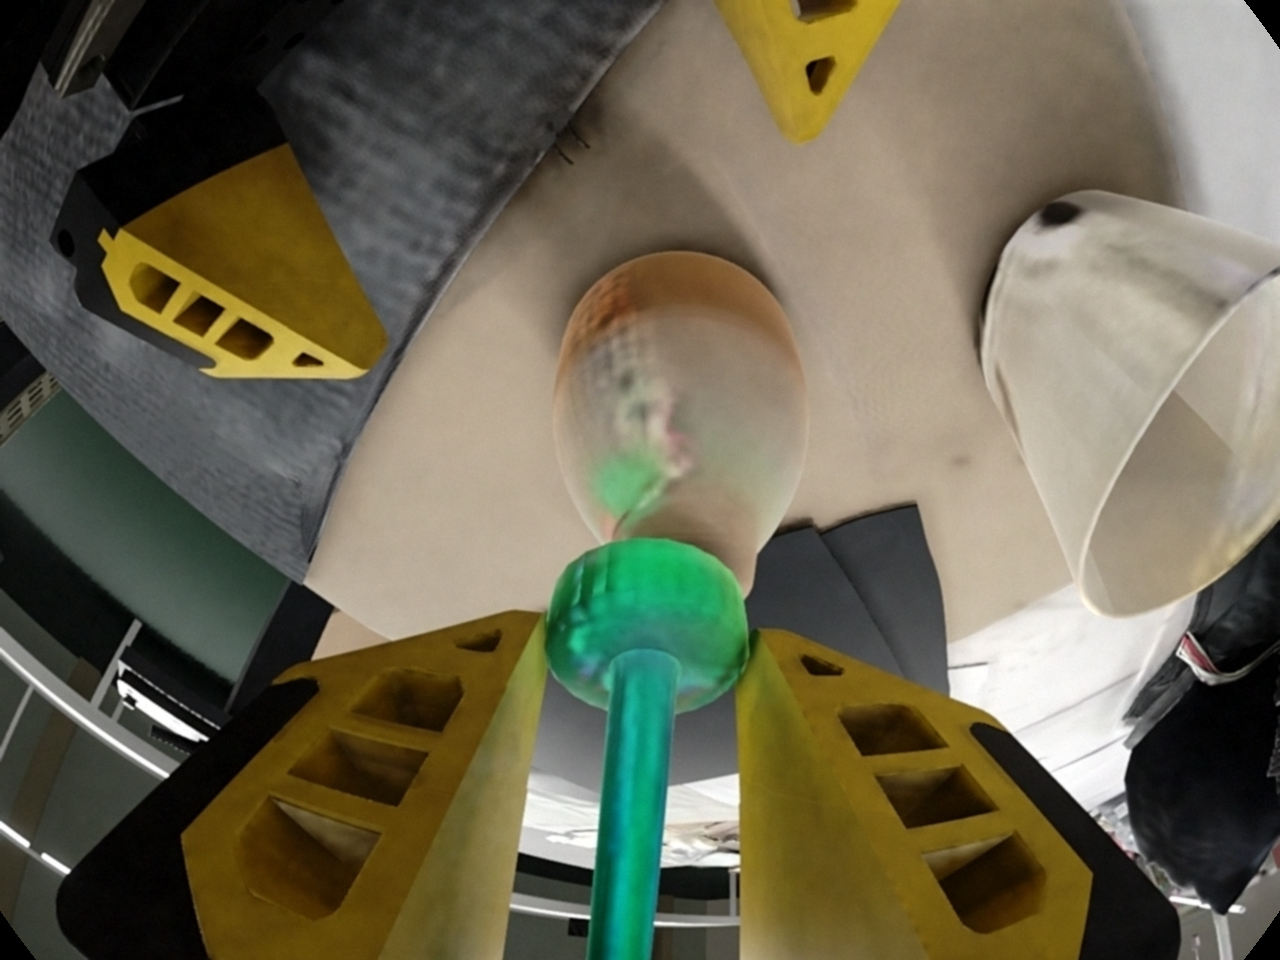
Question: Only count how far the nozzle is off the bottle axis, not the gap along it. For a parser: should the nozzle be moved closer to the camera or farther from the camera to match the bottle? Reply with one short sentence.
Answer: It should be moved farther from the camera.
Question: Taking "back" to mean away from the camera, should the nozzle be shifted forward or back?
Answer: back
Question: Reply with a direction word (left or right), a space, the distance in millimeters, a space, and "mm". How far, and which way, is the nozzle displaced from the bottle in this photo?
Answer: left 6.5 mm
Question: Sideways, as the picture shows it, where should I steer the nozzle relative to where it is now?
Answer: Further right
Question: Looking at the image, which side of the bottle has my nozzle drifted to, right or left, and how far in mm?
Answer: Left, 6.5 mm
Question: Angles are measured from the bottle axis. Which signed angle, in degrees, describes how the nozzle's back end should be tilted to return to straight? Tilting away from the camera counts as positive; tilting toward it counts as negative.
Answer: +7.2°
